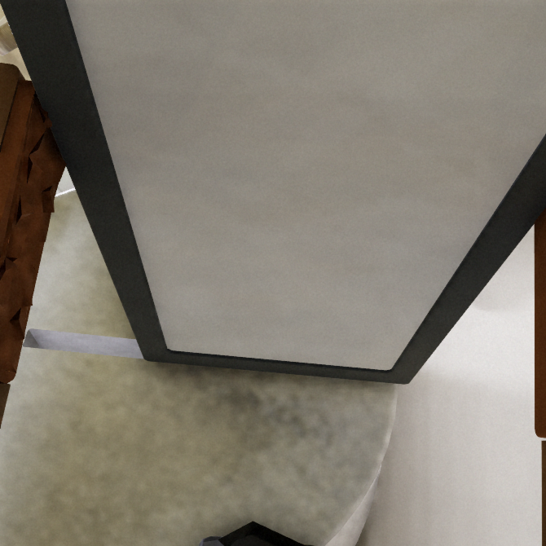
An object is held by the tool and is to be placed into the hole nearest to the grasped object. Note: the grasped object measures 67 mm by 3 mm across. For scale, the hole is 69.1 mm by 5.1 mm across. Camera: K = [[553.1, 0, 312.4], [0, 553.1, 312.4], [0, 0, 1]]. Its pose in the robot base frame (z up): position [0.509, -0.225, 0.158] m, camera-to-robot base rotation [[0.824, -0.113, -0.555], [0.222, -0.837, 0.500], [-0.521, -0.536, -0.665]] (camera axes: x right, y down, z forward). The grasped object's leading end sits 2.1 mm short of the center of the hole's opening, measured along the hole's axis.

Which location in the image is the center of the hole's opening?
[167, 351]

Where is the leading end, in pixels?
[279, 368]

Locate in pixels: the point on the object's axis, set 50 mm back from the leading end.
[296, 262]

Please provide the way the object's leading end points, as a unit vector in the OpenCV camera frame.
[-0.12, 0.46, 0.88]

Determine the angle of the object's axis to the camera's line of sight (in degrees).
22 degrees

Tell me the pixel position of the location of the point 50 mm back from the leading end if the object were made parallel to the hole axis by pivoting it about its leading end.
[305, 256]

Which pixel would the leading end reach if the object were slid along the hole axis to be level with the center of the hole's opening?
[278, 371]

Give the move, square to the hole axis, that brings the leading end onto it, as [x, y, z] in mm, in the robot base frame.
[-21.6, -2.9, 18.7]

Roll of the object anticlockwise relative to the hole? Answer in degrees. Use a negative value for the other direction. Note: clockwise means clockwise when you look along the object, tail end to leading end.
0

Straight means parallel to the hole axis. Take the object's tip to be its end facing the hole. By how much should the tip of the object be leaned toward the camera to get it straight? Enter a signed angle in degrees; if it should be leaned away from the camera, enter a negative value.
2°

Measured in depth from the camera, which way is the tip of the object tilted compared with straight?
Away from the camera

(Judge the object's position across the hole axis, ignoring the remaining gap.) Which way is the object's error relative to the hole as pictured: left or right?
Right

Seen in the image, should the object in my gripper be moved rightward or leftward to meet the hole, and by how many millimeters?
Leftward, 28.2 mm

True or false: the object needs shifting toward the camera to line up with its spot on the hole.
False

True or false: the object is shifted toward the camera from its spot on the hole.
True

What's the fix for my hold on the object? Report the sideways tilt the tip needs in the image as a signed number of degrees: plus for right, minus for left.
-2°

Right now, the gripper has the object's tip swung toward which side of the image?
Right

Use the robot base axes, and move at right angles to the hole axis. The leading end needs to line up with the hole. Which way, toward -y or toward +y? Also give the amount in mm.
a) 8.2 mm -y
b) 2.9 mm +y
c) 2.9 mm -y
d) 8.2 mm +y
c

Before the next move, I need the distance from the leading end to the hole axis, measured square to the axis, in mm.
28.7 mm
